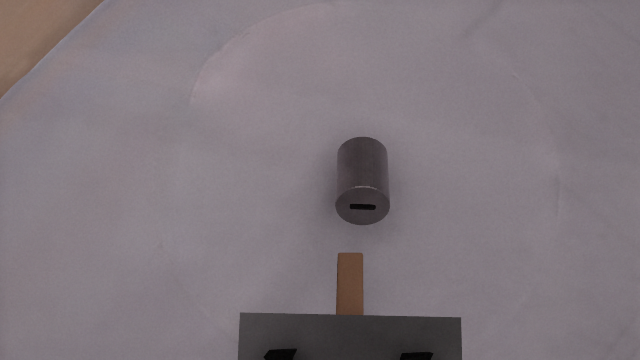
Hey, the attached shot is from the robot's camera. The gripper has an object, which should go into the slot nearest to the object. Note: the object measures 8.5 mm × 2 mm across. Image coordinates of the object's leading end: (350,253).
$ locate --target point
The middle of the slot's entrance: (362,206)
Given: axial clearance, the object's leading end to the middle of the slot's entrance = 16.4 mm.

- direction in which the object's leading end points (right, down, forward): [0.04, -0.69, 0.72]
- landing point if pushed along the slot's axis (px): (350,217)
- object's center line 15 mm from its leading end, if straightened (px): (349,289)
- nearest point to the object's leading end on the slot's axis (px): (362,242)

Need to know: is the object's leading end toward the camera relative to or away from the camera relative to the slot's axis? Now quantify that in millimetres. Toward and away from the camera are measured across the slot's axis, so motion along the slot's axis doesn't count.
away, 6 mm

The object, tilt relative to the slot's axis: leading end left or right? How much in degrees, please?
0 degrees
